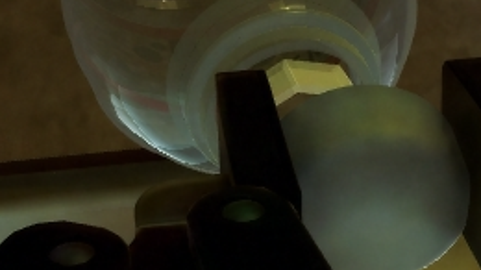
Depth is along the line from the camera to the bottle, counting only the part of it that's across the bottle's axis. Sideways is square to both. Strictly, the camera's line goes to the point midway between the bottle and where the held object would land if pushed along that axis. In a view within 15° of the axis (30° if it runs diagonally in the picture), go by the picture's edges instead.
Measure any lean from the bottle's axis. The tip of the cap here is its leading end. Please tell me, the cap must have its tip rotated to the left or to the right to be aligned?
To the left.
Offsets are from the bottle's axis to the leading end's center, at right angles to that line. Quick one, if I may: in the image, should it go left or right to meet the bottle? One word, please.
left
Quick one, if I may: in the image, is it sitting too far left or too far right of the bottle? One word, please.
right
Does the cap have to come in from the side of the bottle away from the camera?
No
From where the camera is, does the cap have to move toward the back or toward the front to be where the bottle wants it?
back
